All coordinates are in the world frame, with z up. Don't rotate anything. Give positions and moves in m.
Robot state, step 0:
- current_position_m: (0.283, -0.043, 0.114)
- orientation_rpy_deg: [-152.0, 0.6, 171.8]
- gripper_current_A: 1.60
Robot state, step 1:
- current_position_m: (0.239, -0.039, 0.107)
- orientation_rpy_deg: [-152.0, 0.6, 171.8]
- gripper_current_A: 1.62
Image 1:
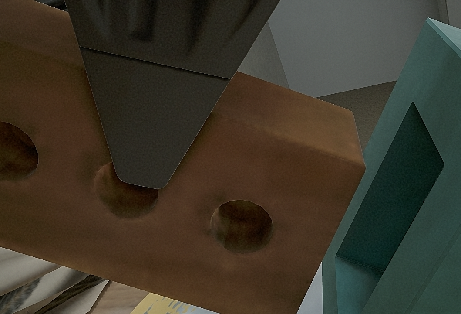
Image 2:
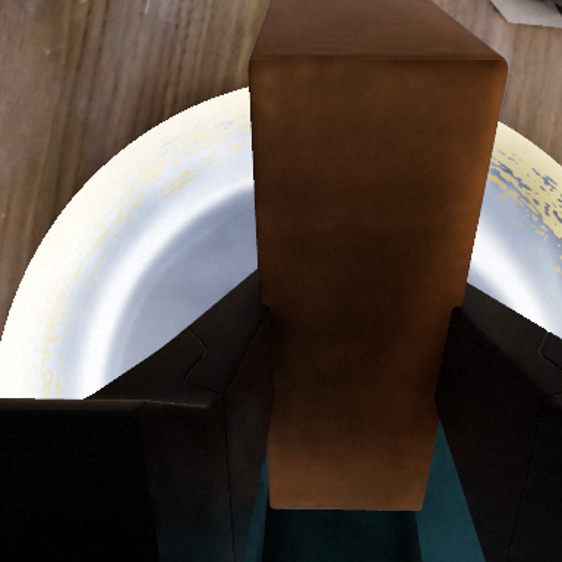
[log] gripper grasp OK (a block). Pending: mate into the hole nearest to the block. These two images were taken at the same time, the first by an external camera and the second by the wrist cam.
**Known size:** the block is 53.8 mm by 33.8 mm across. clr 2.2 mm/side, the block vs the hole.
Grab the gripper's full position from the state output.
(0.239, -0.039, 0.107)
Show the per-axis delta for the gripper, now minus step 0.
(-0.044, 0.004, -0.007)
